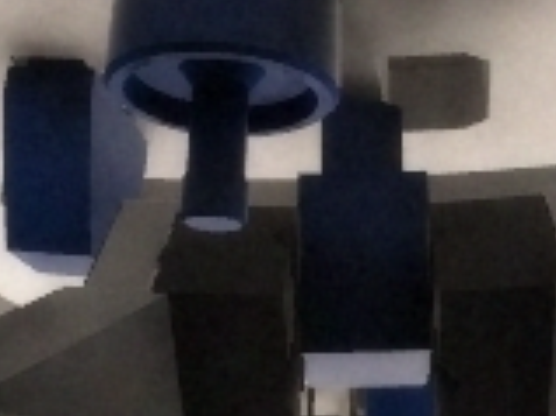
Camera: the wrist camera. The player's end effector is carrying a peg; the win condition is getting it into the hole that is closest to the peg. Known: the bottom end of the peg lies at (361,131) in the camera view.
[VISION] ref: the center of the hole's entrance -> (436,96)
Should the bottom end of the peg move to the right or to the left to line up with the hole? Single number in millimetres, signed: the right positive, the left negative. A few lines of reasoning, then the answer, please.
Leading end at (361,131), hole at (436,96)
Gap along the axis ≈ 2.0 mm
Pushed straight in, it lands at (361,114)
Its miss has a component of 75.3 px to the left
Scale that way ≈ 9.87 px/mm
Offset = 75.3 / 9.87 = 7.6 mm
Final answer: 7.6

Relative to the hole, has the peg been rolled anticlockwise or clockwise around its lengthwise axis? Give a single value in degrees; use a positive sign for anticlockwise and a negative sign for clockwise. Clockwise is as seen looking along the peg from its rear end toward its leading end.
-5

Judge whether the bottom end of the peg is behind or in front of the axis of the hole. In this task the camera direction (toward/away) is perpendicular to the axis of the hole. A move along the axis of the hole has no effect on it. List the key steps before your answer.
Leading end at (361,131), hole at (436,96)
Gap along the axis ≈ 2.0 mm
Pushed straight in, it lands at (361,114)
Its miss has a component of 15.3 px away from the viewer
Scale that way ≈ 3.64 px/mm
Offset = 15.3 / 3.64 = 4.2 mm
Final answer: Behind

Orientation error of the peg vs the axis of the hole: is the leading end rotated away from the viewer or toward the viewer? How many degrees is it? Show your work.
If it were straight, the peg would be seen about 69° from end-on
It's seen about 67° from end-on
Its rear end leans 69 - 67 = 2° toward the viewer, so its leading end points away from the viewer
Final answer: Away, 2 degrees
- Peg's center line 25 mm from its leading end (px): (366,367)
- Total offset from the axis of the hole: 8.7 mm
